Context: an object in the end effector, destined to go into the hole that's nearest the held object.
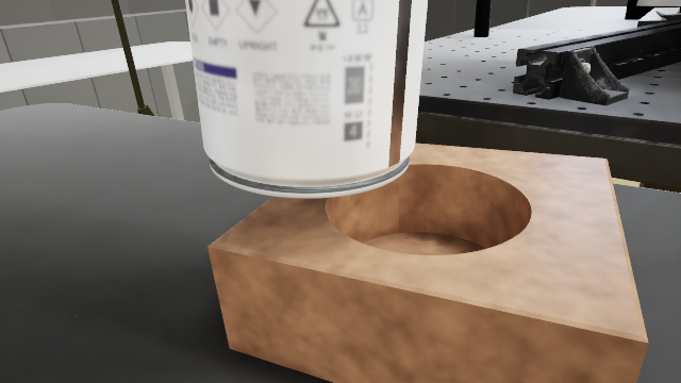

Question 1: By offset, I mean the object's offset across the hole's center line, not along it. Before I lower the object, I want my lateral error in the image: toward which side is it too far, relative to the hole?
The left.
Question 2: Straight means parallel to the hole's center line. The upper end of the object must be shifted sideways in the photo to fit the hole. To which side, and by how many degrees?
Left, 4°
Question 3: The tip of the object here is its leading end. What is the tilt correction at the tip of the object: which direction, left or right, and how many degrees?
Right, 4°
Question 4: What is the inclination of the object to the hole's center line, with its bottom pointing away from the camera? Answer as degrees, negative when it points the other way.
0
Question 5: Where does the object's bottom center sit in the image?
(311, 156)
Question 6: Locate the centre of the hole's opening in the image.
(424, 200)
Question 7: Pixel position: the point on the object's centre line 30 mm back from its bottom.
(309, 51)
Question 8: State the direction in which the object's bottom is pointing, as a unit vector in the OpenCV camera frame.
[-0.01, 0.90, 0.43]
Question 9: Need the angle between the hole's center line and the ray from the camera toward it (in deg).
64°
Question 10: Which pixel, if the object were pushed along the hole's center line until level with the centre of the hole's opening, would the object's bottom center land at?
(315, 204)
